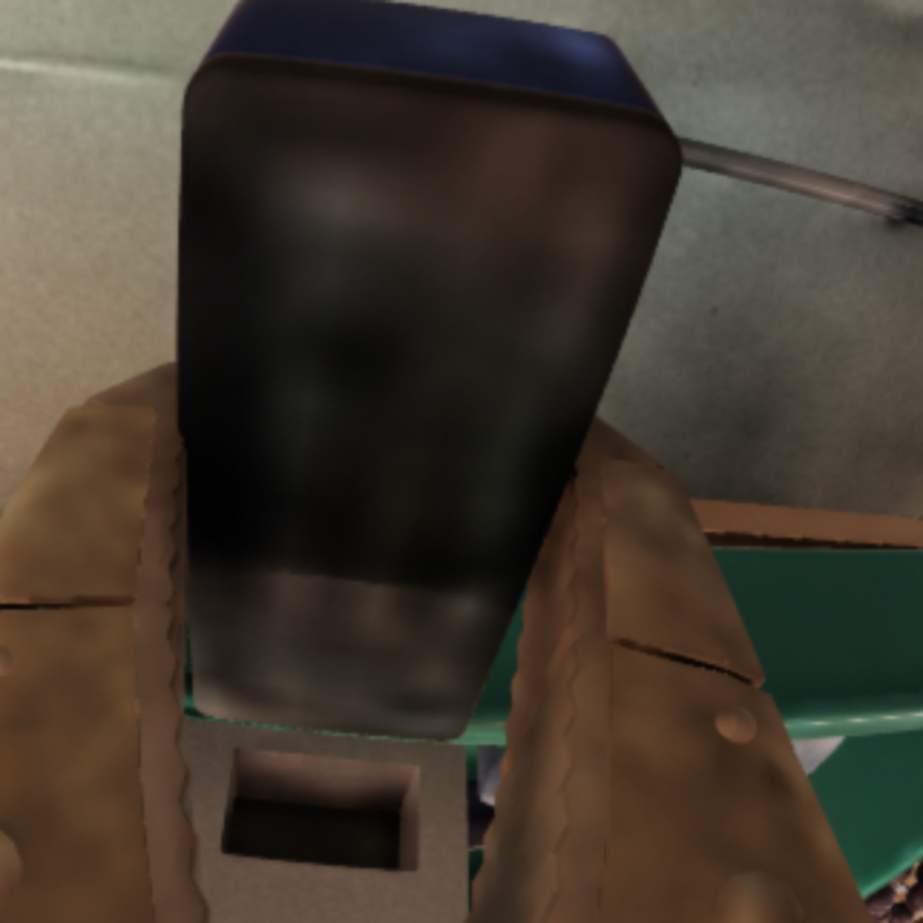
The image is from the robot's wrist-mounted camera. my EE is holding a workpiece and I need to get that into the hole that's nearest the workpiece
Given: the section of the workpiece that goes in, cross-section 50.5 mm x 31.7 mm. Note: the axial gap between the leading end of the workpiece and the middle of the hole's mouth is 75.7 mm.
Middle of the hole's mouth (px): (323, 809)
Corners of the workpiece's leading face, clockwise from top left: (223, 587), (452, 612), (454, 746), (199, 719)
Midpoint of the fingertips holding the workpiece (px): (373, 435)
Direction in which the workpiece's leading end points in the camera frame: [-0.10, 0.78, 0.61]
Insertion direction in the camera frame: [-0.10, 0.79, 0.61]
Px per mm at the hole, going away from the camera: 3.3
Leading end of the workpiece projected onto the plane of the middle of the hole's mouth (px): (305, 811)
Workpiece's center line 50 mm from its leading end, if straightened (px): (364, 493)
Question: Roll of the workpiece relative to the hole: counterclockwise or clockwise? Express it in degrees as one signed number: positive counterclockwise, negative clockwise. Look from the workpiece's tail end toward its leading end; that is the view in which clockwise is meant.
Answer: -0.2
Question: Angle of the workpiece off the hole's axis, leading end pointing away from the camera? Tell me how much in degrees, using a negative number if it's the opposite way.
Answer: 0.5
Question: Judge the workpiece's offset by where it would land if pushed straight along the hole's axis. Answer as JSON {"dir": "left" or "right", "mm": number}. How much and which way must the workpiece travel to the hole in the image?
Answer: {"dir": "right", "mm": 4}
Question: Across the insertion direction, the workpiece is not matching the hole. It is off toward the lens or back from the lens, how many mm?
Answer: Toward the lens, 2 mm.
